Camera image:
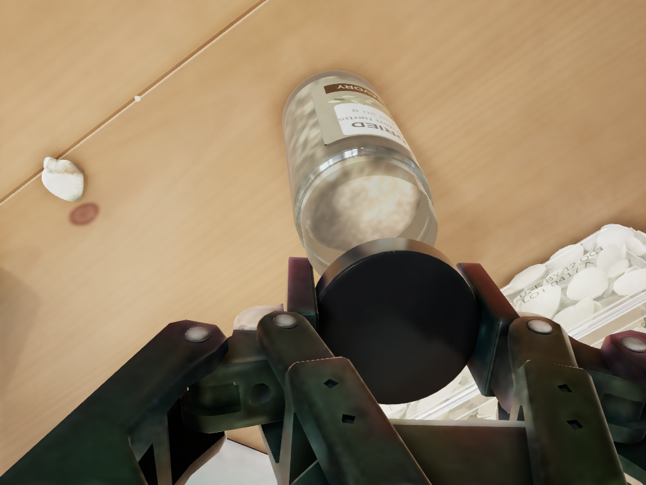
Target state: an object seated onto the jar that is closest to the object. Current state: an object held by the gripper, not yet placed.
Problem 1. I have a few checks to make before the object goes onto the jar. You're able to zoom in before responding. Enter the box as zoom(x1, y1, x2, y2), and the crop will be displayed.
zoom(210, 60, 610, 460)
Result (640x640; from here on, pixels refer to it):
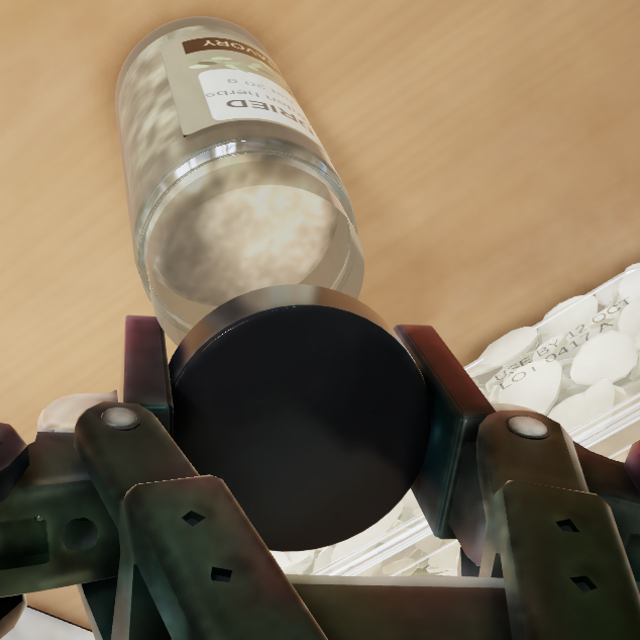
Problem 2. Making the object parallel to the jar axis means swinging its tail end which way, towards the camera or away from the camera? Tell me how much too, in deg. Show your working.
If it were straight, the object would be seen about 41° from end-on
It's seen about 27° from end-on
Its tail end leans 41 - 27 = 14° towards the camera, so its leading end points away from the camera
Answer: away, 14 degrees
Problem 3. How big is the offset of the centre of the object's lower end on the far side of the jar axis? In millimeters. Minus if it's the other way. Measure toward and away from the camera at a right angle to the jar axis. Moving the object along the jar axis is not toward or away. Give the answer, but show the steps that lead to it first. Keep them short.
Leading end at (287, 406), jar at (258, 283)
Gap along the axis ≈ 8.8 mm
Pushed straight on, it lands at (277, 374)
Its miss has a component of 92.8 px away from the camera
Scale that way ≈ 4.74 px/mm
Offset = 92.8 / 4.74 = 19.6 mm
Answer: 19.6
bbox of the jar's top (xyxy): [150, 184, 363, 370]
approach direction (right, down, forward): [-0.11, -0.53, 0.84]
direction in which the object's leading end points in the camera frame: [-0.05, -0.31, 0.95]
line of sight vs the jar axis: 34 degrees
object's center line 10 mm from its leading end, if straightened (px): (300, 446)
